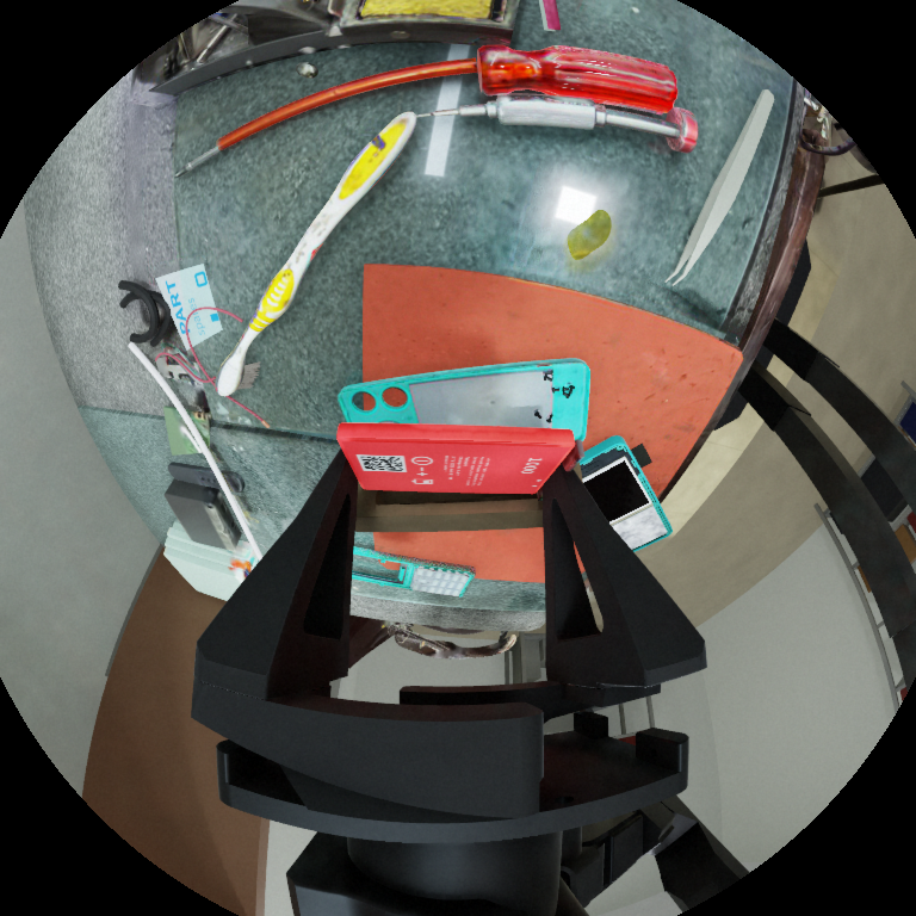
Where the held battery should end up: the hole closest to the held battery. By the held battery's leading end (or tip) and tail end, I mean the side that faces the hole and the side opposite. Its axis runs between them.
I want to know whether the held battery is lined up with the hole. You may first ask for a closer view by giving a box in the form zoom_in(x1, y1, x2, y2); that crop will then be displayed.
zoom_in(290, 280, 630, 620)
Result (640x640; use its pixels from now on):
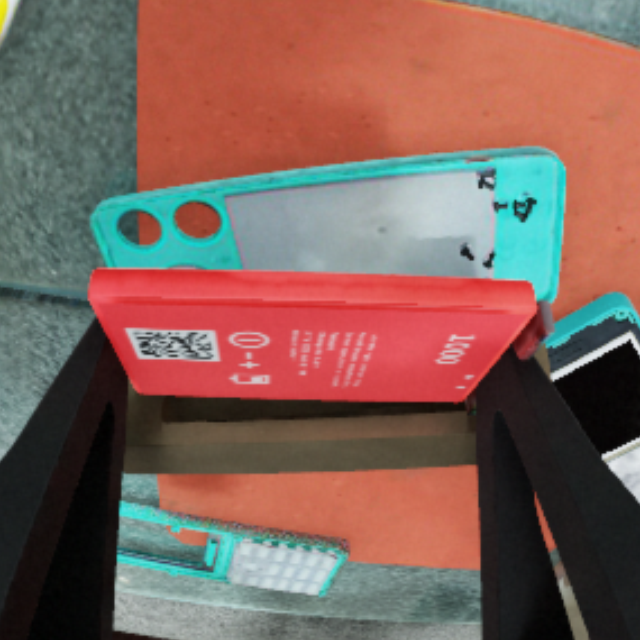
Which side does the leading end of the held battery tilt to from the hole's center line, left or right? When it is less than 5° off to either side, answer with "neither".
Left
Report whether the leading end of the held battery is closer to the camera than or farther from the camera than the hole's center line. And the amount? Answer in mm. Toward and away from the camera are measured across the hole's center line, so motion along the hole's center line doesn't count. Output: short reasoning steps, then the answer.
Leading end at (308,389), hole at (315,398)
Gap along the axis ≈ 9.5 mm
Pushed straight in, it lands at (316,410)
Its miss has a component of 11.5 px closer to the camera
Scale that way ≈ 4.1 px/mm
Offset = 11.5 / 4.1 = 2.8 mm
Answer: 2.8 mm closer
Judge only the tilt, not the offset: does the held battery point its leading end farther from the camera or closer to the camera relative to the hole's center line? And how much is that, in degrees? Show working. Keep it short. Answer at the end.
Leading end at (308,389)
30 mm back along its center line: (319,325)
If it were straight, that would be at (278,303)
The difference has a component of 30.4 px closer to the camera
At about 5.01 px/mm, that's 30.4 / 5.01 = 6.1 mm
Its tail end leans asin(6.1 / 30) = 12° that way, so its leading end points farther from the camera
Answer: 12° farther
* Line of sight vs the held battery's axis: 20°
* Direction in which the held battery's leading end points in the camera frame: [-0.07, 0.42, 0.91]
